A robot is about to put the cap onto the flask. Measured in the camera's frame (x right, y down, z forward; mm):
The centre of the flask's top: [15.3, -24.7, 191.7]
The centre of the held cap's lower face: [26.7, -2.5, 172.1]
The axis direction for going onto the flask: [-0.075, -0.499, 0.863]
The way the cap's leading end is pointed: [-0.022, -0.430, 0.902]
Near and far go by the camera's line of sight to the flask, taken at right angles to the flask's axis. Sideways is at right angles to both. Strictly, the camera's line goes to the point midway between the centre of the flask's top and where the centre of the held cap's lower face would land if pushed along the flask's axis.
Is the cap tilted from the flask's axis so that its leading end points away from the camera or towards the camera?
away
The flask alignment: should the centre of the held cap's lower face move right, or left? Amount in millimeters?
4.9 mm left
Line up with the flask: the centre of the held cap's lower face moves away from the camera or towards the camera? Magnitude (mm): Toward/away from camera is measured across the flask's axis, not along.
12.3 mm towards
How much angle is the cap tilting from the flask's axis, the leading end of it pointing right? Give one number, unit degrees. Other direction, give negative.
1.0
